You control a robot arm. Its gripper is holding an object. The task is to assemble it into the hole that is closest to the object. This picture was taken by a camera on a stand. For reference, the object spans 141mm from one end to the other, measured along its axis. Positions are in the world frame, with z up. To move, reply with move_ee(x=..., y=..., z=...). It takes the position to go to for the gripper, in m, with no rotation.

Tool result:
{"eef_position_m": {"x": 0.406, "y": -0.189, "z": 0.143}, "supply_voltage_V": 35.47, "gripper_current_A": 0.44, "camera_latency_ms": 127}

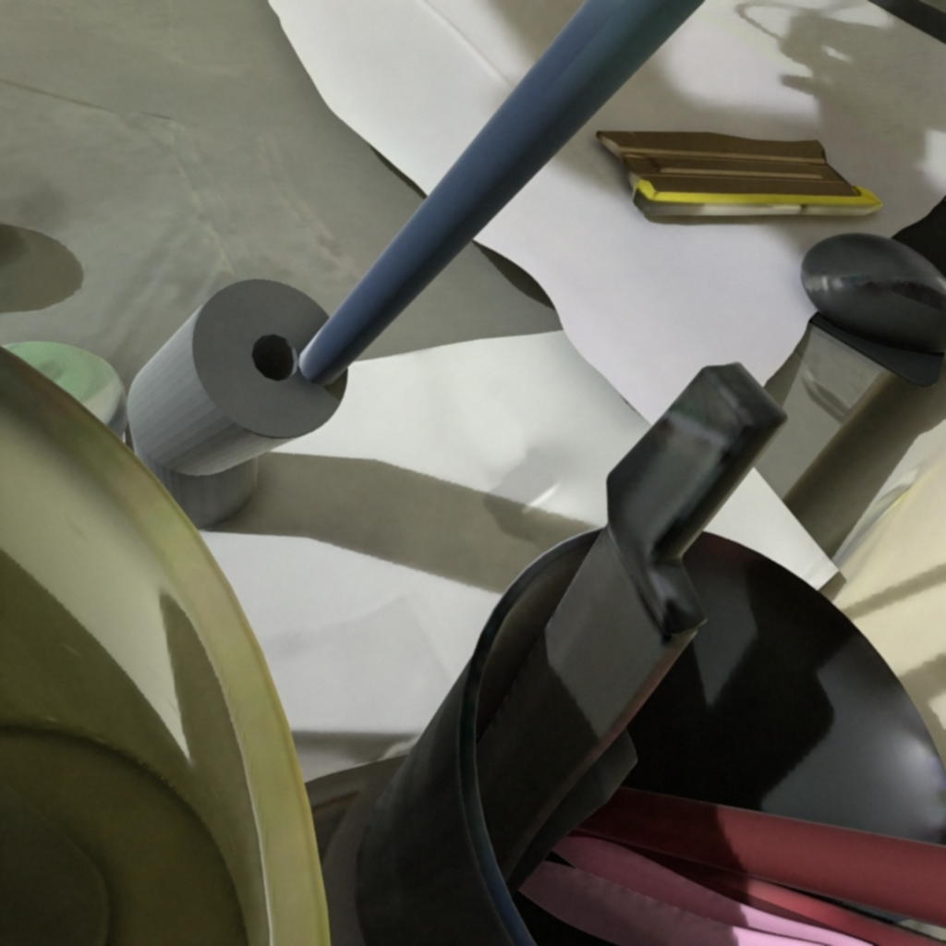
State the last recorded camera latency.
127 ms
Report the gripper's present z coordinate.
0.143 m
